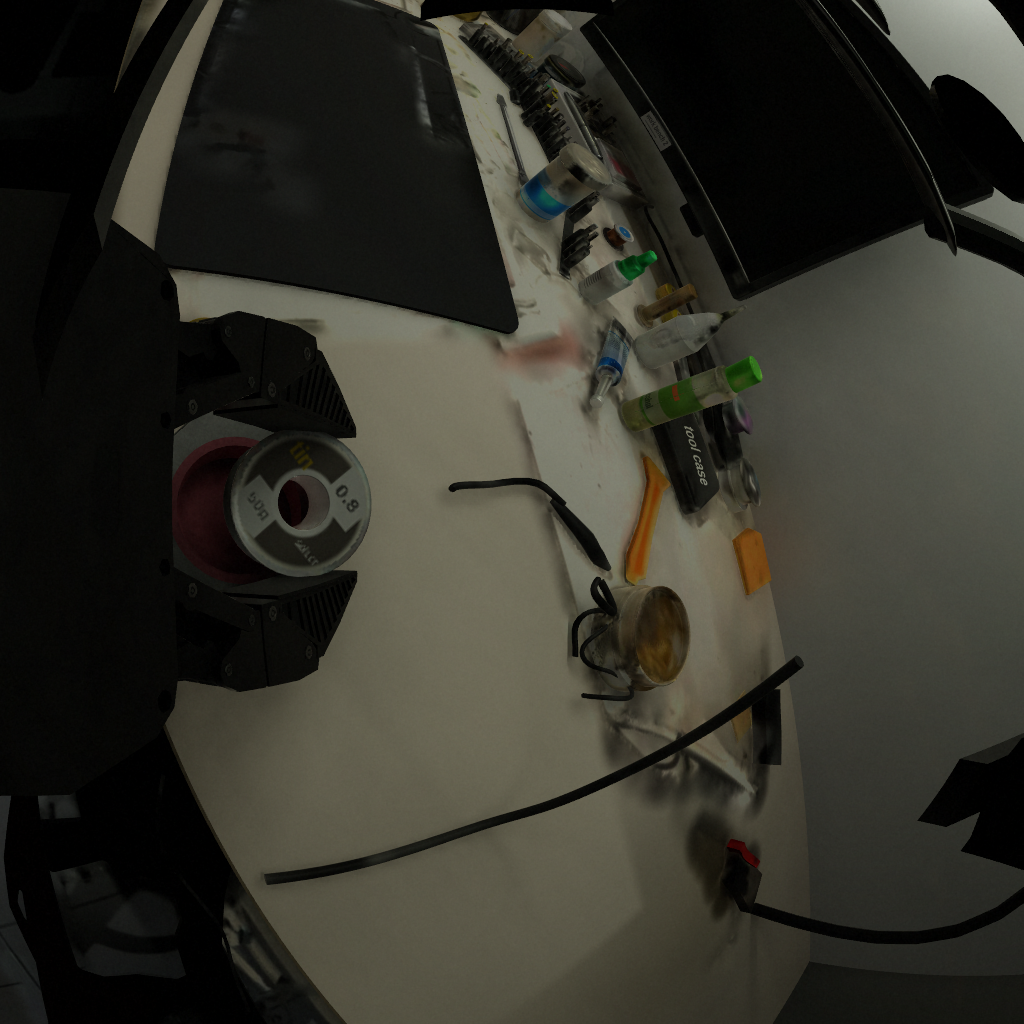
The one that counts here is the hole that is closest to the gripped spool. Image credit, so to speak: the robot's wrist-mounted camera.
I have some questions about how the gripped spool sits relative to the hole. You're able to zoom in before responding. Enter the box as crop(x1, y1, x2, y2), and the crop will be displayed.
crop(70, 360, 390, 680)
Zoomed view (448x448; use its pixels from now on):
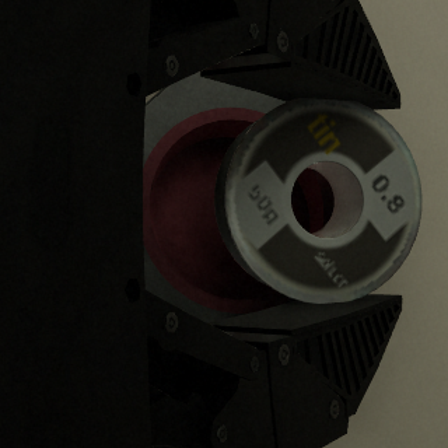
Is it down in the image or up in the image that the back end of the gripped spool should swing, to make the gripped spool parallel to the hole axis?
up
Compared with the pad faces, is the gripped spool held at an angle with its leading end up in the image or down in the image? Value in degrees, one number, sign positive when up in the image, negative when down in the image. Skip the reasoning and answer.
2
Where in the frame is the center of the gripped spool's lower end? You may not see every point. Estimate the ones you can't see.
(302, 201)
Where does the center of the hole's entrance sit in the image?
(238, 207)
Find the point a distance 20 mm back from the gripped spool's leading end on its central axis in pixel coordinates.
(318, 201)
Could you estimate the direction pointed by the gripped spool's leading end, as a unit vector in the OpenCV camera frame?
[-0.63, -0.02, 0.78]
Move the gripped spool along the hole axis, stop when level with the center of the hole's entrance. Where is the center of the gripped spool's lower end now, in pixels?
(294, 208)
